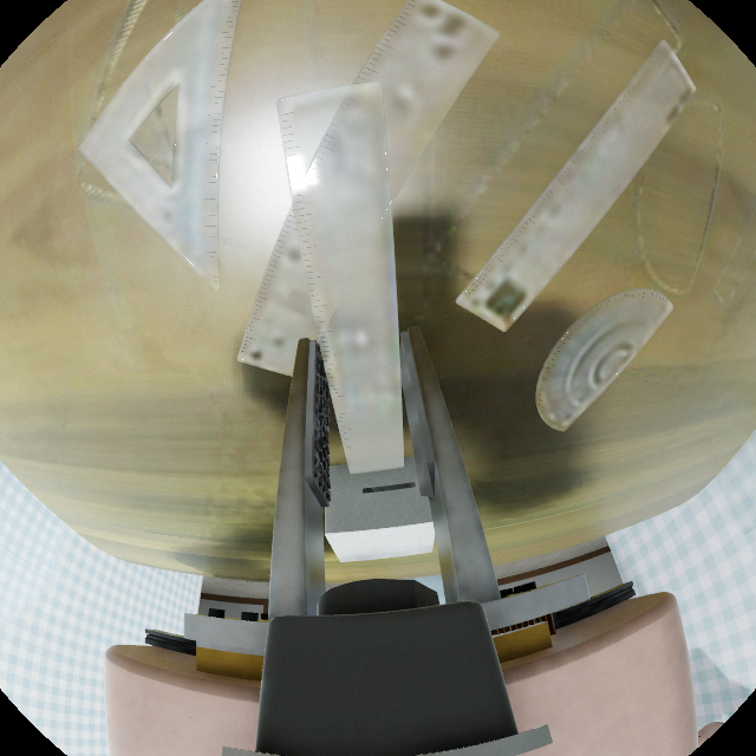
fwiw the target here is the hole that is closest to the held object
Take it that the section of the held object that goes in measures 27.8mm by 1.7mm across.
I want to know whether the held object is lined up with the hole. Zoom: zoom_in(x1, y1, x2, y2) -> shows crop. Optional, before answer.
zoom_in(210, 330, 470, 590)
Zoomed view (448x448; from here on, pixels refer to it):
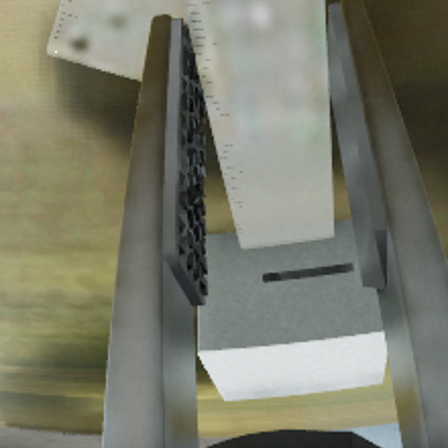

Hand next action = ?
Move the held object 0.5 cm right. Then slide it straight in.

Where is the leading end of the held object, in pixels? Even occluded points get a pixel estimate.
(287, 242)

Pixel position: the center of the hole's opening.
(308, 273)

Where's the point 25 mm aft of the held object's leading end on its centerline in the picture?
(279, 190)

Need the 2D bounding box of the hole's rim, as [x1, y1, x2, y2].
[262, 262, 354, 282]

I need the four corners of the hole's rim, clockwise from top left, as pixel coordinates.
(262, 273), (352, 262), (354, 271), (263, 282)

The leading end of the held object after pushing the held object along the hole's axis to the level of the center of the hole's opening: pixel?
(292, 275)

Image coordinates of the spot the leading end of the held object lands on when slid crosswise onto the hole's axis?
(304, 240)
